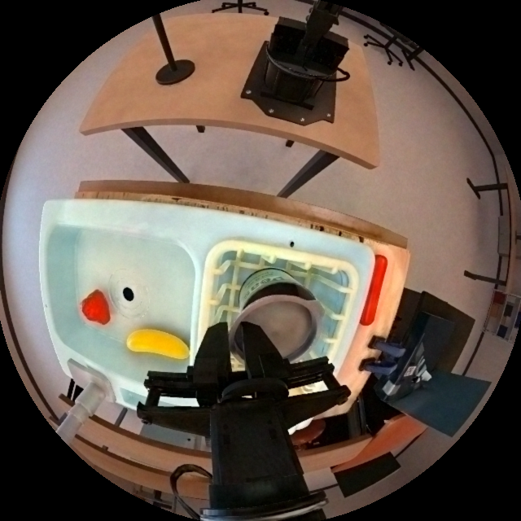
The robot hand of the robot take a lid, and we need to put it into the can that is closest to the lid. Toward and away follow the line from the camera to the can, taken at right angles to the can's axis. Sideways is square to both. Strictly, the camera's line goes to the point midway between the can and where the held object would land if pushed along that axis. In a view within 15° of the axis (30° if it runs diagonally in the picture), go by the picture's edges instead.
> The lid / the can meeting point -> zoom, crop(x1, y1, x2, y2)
crop(130, 210, 320, 400)
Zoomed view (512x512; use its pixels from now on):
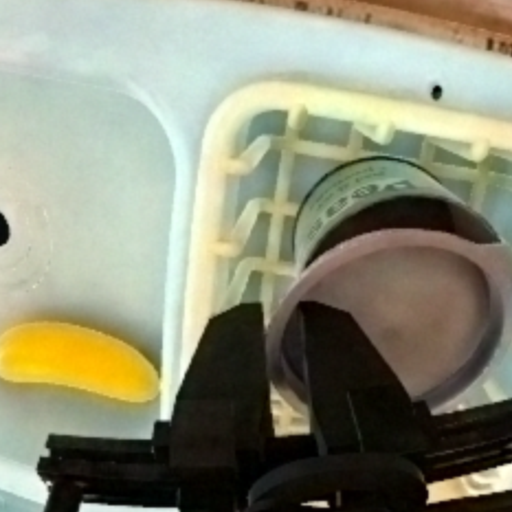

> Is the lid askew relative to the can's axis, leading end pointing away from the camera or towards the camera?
towards

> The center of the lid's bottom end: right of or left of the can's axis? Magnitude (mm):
7.9 mm left

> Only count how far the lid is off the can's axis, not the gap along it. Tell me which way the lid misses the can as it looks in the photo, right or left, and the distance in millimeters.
Left, 7.9 millimeters

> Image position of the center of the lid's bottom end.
(388, 325)

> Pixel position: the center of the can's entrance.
(407, 299)

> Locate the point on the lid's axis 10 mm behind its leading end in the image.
(397, 347)

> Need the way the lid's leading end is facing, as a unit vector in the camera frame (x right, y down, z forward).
[-0.17, -0.25, 0.95]

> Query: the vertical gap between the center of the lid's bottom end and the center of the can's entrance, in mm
10.4

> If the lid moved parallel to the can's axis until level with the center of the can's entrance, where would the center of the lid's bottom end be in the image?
(381, 308)

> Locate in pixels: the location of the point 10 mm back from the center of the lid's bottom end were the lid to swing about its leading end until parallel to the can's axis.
(395, 343)
